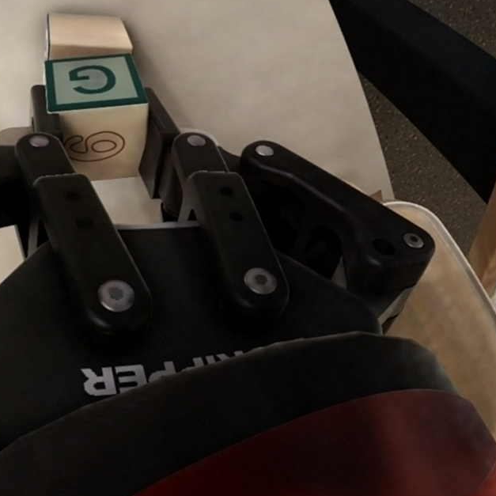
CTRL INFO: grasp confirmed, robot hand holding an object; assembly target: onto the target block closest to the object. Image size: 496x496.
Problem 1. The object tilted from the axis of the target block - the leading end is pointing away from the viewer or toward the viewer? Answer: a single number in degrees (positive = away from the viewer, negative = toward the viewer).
-4

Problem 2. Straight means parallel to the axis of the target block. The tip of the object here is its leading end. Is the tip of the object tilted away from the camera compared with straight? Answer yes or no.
no

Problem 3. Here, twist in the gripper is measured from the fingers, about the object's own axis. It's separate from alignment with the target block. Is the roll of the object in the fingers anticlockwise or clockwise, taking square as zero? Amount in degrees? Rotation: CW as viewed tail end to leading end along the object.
anticlockwise, 9°

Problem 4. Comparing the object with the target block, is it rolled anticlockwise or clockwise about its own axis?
anticlockwise

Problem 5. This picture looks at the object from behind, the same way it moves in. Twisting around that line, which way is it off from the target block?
Counterclockwise.

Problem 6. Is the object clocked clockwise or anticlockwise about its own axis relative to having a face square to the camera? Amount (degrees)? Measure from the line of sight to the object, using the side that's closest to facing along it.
clockwise, 7°

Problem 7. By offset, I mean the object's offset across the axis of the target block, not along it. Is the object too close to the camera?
No.

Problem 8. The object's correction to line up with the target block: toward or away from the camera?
Toward

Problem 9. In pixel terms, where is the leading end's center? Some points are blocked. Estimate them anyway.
(89, 92)

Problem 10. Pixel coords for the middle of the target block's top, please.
(87, 83)

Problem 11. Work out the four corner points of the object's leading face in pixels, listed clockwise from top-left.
(43, 59), (131, 51), (130, 122), (50, 129)

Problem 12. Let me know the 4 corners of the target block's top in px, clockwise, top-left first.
(48, 42), (134, 47), (123, 121), (42, 117)

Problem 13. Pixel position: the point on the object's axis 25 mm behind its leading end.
(97, 136)

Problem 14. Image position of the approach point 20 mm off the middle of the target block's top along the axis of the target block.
(92, 113)

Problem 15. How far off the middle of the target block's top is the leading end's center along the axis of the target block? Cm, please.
0.29 cm

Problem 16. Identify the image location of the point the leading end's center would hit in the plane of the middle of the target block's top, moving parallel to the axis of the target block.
(88, 88)

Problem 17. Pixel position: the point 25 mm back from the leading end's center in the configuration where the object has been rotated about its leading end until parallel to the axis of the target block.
(95, 131)
